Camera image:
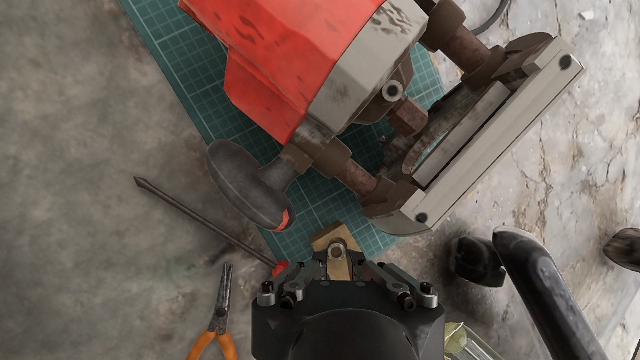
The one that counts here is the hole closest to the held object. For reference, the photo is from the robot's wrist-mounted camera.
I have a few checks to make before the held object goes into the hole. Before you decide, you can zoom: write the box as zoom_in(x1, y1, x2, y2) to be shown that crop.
zoom_in(290, 200, 390, 300)
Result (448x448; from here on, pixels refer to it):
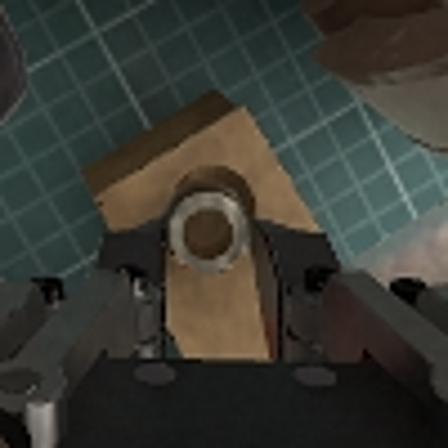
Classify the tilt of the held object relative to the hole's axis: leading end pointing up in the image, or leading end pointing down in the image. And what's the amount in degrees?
6 deg up
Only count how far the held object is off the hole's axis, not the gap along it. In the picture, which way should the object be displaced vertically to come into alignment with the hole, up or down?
Up
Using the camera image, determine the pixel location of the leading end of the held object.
(205, 222)
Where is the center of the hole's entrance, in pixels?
(213, 209)
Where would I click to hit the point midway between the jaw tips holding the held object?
(206, 224)
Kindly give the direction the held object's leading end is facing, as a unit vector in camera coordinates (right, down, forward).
[0.02, 0.12, 0.99]
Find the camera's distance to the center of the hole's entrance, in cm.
24.7 cm
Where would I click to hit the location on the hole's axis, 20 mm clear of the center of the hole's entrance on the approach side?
(223, 215)
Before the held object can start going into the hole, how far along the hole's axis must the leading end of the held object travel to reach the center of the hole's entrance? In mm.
Can't tell exactly from nearly end-on: probably 0 to 25 mm. A look from the side would settle it.
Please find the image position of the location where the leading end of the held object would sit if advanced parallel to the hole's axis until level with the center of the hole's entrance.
(202, 220)
